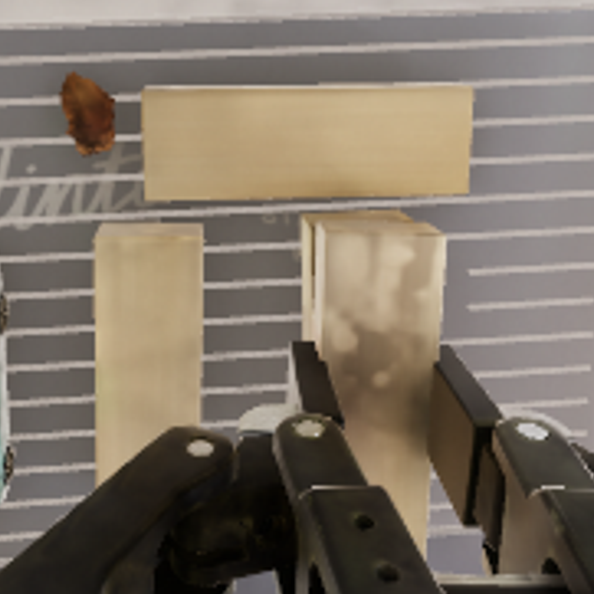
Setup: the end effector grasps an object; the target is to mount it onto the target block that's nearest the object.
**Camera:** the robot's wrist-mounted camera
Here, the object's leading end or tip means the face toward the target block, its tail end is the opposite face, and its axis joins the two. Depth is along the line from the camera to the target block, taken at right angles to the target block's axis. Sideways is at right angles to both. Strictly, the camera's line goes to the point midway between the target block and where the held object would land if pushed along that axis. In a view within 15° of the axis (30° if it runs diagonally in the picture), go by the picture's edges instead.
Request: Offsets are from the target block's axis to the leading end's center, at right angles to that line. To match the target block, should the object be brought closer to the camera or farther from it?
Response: Farther
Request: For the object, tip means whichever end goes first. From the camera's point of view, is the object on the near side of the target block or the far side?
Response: The near side.
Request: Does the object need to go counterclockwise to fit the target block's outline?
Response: Yes
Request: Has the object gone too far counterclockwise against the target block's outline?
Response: No
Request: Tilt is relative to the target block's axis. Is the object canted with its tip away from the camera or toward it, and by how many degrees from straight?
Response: Tip away from the camera, 4°
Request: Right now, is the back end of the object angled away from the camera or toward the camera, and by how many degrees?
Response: Toward the camera, 4 degrees
